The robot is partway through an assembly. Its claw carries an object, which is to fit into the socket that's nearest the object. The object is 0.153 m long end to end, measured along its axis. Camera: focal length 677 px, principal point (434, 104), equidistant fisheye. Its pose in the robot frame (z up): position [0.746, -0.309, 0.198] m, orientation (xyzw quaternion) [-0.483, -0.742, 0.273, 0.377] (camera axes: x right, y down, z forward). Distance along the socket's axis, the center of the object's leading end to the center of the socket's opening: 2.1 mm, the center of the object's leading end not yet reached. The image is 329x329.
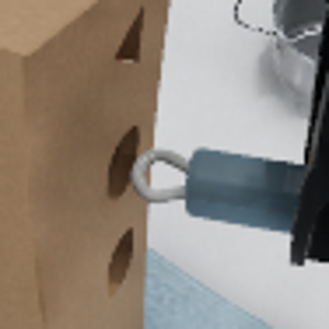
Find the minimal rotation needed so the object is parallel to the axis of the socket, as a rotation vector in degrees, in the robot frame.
[-2, 0, -9]
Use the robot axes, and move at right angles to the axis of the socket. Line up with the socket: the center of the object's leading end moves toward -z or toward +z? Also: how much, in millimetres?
+z, 0.1 mm
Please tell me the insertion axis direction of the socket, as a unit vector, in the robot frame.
[0.17, -0.99, 0.00]
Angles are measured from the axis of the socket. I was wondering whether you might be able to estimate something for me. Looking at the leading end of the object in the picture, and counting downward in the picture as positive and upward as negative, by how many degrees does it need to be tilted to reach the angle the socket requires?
-8°
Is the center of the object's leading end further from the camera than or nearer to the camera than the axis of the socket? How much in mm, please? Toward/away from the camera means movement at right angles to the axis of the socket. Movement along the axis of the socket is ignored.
Can't tell exactly from this view: probably between 8.0 mm nearer and 3.0 mm further. A closer look or another angle would help.
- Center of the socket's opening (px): (123, 165)
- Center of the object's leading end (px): (131, 169)
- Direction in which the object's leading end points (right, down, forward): [-0.96, -0.18, -0.21]
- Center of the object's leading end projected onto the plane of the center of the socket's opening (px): (123, 166)
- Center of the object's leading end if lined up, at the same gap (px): (131, 168)
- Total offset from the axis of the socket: 0.2 mm
